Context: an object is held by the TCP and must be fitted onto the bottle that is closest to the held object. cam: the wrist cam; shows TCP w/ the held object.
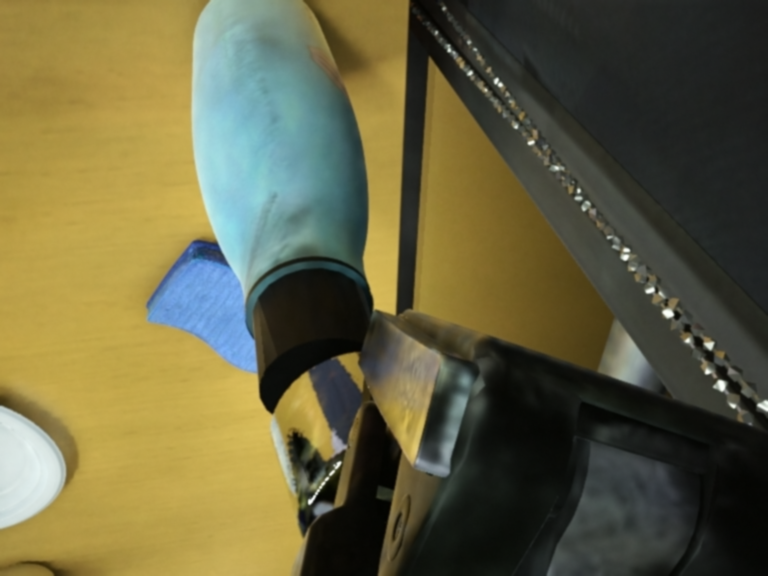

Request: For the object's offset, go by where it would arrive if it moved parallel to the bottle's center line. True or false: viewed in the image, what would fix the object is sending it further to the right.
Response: False
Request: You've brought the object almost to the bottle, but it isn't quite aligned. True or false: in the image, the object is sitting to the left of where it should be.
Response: False
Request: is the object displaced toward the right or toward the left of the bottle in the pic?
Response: toward the right
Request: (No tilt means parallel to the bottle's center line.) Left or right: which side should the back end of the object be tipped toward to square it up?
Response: Left
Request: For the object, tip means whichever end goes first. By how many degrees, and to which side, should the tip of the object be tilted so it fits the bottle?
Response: 9° to the right
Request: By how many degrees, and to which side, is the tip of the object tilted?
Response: 9° to the left
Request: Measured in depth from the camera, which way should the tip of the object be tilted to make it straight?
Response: Toward the camera
